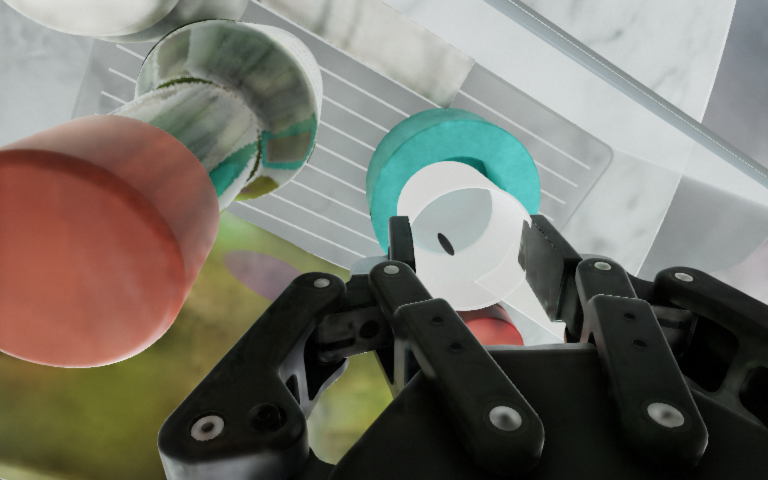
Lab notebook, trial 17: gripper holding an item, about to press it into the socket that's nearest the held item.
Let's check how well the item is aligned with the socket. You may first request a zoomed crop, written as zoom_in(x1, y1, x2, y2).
zoom_in(290, 40, 550, 300)
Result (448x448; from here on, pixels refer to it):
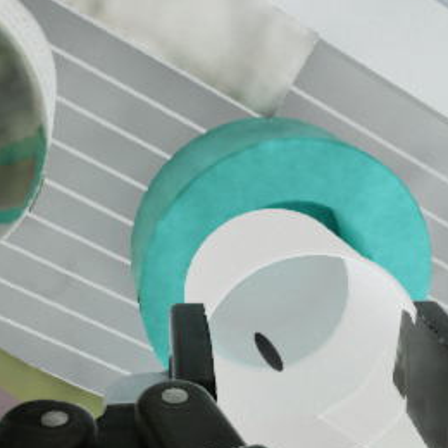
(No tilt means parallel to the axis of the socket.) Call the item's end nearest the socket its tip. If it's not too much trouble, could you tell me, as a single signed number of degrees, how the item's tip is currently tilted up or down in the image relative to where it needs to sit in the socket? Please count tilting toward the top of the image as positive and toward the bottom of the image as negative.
-4°
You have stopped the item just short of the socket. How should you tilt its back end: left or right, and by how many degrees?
Right, 4°
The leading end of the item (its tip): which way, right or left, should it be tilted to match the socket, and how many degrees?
Left, 4°
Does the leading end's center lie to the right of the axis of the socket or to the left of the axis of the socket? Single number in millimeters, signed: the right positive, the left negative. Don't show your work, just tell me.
-6.1
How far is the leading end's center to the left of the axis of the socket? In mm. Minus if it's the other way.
+6.1
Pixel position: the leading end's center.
(268, 292)
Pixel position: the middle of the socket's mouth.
(288, 288)
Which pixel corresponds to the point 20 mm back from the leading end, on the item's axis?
(281, 317)
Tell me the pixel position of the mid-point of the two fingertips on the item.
(296, 339)
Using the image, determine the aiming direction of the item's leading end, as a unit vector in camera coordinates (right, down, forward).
[-0.03, -0.35, 0.94]
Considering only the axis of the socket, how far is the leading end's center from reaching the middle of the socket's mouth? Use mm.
3.3 mm
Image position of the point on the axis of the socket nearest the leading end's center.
(291, 293)
